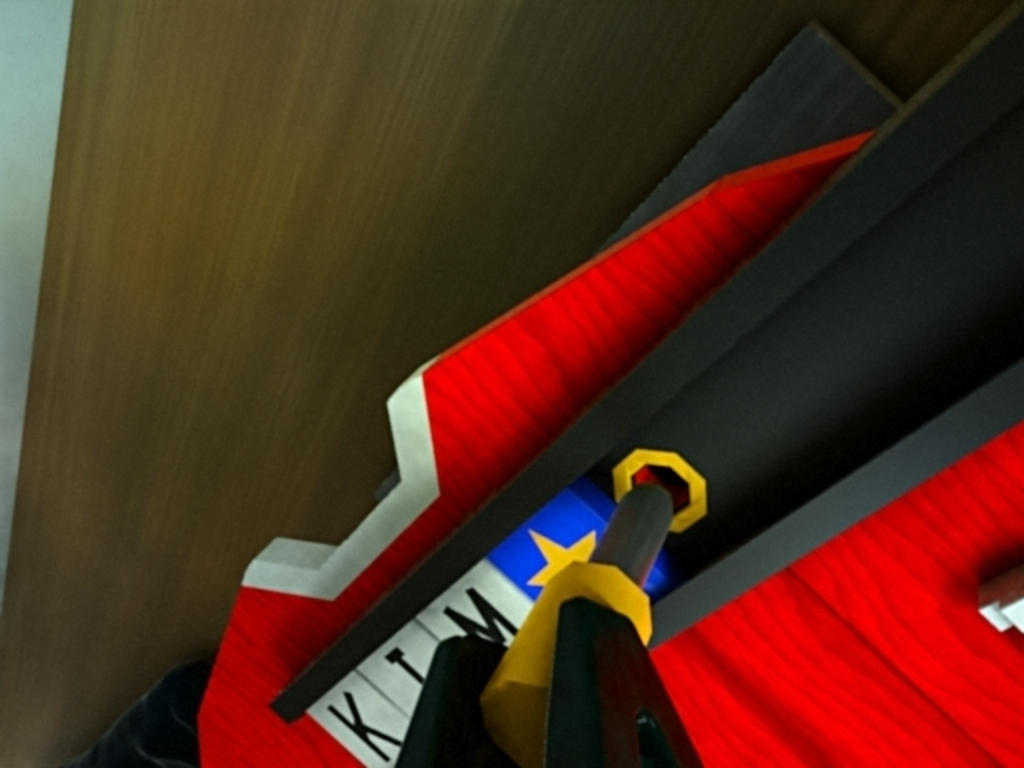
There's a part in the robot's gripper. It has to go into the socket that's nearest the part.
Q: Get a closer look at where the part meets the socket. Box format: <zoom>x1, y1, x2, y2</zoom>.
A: <zoom>540, 390, 830, 680</zoom>
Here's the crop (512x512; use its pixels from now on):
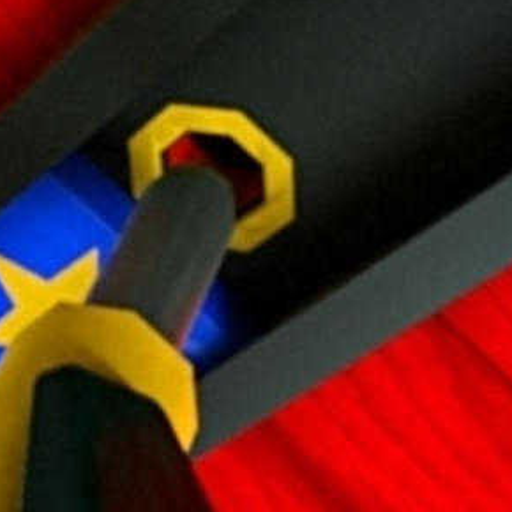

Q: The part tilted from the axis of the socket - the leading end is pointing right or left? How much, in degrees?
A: 0 degrees

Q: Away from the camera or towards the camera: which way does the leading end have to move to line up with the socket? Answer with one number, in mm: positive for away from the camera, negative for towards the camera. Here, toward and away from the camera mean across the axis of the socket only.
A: 6.5

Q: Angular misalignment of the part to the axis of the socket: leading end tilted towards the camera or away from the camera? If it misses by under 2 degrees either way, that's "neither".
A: neither
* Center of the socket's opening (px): (210, 179)
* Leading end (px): (198, 191)
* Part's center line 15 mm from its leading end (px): (155, 278)

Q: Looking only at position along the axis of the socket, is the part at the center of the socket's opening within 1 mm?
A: No
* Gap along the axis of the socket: 11.0 mm
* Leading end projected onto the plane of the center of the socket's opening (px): (227, 133)
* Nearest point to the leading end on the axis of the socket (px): (181, 237)
